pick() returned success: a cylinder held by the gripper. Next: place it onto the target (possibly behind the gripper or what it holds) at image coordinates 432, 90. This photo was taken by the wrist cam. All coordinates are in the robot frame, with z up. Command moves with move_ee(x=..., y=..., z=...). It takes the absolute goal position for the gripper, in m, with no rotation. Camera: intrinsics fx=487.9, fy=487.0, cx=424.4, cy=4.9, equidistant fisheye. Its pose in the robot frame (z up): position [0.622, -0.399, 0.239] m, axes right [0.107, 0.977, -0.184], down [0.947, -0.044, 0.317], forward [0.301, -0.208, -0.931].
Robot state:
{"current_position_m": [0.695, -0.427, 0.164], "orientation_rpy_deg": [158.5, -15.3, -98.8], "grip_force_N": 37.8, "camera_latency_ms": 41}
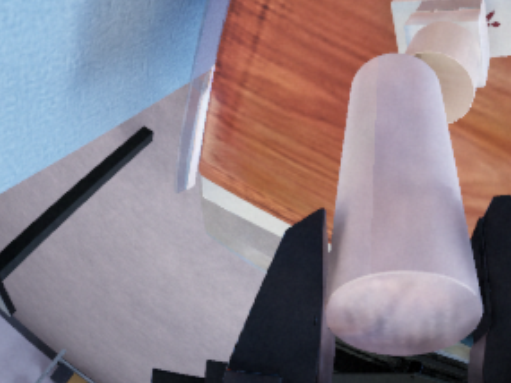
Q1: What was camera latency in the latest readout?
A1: 41 ms

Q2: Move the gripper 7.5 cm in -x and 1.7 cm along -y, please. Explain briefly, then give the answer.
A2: Now at [0.695, -0.427, 0.164]
Move by [-0.075, -0.017, 0.000]
x: 0.695 - 0.075 = 0.620
y: -0.427 - 0.017 = -0.444
z: 0.164 + 0.000 = 0.164
Answer: move_ee(x=0.620, y=-0.444, z=0.164)

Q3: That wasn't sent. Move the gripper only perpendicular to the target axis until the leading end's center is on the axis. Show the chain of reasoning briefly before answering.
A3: Now at [0.695, -0.427, 0.164]
Move by [0.004, 0.010, 0.000]
x: 0.695 + 0.004 = 0.699
y: -0.427 + 0.010 = -0.417
z: 0.164 + 0.000 = 0.164
Answer: move_ee(x=0.699, y=-0.417, z=0.164)
